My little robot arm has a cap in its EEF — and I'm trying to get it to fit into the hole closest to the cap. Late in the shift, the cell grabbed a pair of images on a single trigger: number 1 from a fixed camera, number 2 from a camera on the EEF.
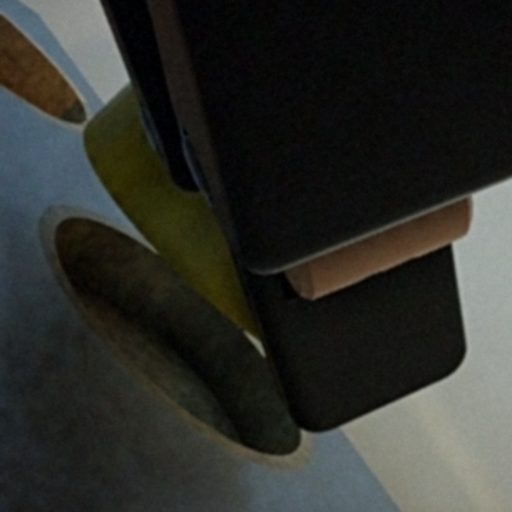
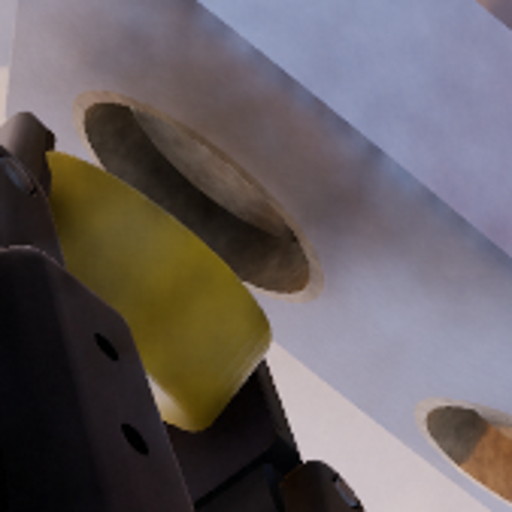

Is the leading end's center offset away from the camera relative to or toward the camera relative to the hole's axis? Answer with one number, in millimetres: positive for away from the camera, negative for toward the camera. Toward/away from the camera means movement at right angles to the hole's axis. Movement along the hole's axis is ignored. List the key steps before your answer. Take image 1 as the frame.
Image 1: leading end at x=211, y=251, hole at x=186, y=332
Image 2: leading end at x=153, y=250, hole at x=192, y=203
Let g be the gap along the axis, d the offset away from image 1's camera, and s the offset downward in image 1
s ≈ -5.2 mm
In image 1 it looks 9.1 mm out along the axis: 0.95 g + 0.3 d + 0.01 s = 9.1
In image 2 it looks 0.0 mm across the axis (right is positive): 0.57 d - 0.82 s = 0.0
Solving: g = 12.0 mm, d = -7.5 mm
Answer: -7.5
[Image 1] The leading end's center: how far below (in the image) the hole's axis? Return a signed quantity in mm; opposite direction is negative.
-5.2
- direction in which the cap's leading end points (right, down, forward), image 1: [-0.73, 0.69, 0.04]
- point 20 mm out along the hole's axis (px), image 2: x=108, y=303
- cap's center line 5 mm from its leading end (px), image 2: x=130, y=277
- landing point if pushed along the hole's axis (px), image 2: x=205, y=187
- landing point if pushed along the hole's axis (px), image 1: x=143, y=317
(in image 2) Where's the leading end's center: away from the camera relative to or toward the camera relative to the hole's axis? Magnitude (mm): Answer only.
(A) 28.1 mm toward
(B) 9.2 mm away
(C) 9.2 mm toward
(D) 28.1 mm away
C
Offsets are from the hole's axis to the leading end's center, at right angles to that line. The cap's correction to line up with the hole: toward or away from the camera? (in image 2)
Away
